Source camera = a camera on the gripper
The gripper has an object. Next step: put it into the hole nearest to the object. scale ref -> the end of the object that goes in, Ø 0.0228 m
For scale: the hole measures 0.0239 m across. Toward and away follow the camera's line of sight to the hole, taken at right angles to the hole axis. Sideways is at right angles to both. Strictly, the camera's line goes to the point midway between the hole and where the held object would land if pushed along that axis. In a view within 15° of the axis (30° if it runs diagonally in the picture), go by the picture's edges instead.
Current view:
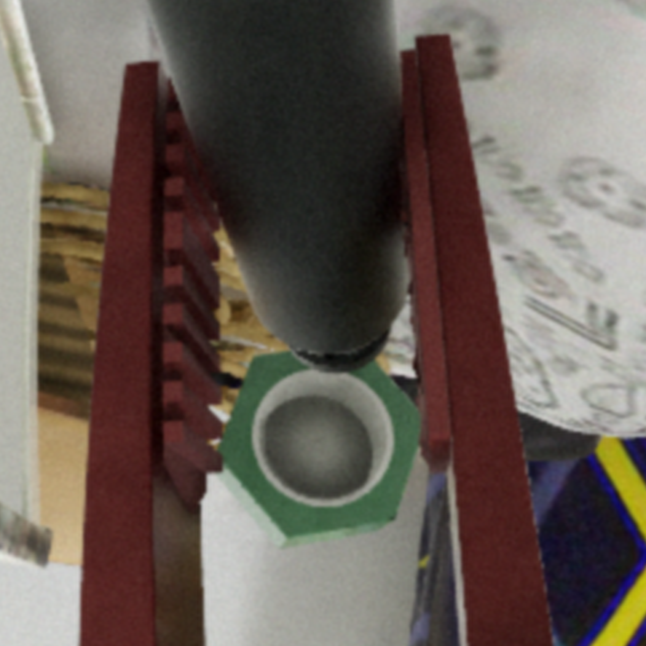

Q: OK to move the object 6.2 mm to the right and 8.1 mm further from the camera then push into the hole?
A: Not yet. That move goes the wrong way. Tilt the object's rear end 15° to the right, pivoting on its leading end. Shift the object 6.2 mm to the right and 8.1 mm nearer to the camera. Then slide it straight in.
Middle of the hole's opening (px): (323, 436)
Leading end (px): (338, 326)
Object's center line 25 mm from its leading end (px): (321, 247)
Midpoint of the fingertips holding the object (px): (297, 103)
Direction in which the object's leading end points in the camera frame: [0.06, 0.49, 0.87]

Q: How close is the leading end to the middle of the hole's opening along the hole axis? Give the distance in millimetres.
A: Unclear from nearly end-on: about 23 to 42 mm. A side view would help.
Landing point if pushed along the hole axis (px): (312, 384)
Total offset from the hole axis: 10.2 mm
